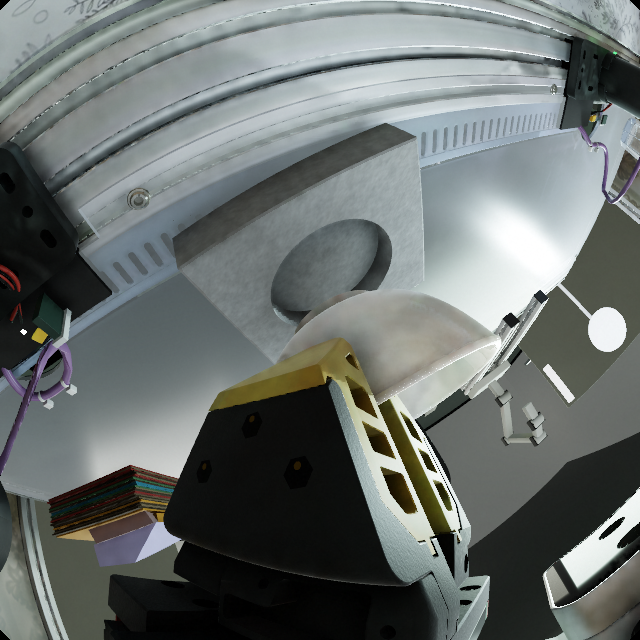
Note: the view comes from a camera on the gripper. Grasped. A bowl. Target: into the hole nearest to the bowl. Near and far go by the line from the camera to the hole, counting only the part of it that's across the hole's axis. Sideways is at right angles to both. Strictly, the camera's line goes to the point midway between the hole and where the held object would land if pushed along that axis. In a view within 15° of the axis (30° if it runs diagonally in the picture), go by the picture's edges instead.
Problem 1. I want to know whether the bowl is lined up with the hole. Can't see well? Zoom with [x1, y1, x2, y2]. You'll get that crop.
[140, 120, 470, 450]
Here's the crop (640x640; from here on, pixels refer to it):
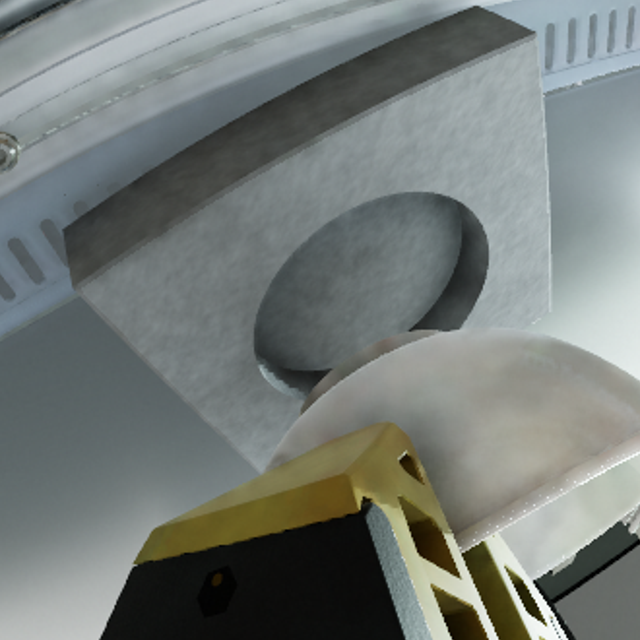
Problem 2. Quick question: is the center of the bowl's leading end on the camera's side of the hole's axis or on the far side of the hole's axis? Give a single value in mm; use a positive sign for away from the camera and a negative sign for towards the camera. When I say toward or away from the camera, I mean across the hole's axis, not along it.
-14.1
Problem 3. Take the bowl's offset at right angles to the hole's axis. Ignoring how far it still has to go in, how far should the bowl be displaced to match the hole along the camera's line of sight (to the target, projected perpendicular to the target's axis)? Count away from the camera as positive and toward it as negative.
+14.1 mm
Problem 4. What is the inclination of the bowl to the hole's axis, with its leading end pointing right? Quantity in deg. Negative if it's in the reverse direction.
+3
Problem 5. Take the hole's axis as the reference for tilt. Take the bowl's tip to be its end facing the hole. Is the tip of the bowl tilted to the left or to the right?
The tip is tilted to the right.
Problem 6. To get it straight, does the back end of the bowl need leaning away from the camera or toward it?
Toward the camera
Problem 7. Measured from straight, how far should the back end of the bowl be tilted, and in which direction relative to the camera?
4°, toward the camera
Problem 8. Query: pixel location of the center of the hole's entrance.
(379, 308)
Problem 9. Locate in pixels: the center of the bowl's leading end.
(382, 393)
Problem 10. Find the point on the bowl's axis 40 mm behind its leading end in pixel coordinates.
(455, 519)
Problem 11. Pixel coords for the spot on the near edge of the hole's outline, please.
(324, 225)
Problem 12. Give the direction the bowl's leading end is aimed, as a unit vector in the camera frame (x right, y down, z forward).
[-0.42, -0.76, 0.49]
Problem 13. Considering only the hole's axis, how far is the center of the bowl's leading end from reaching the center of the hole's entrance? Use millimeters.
35.5 mm
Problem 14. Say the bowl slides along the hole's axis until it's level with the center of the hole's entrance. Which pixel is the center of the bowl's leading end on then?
(326, 311)
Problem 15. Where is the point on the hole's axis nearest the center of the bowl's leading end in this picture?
(437, 385)
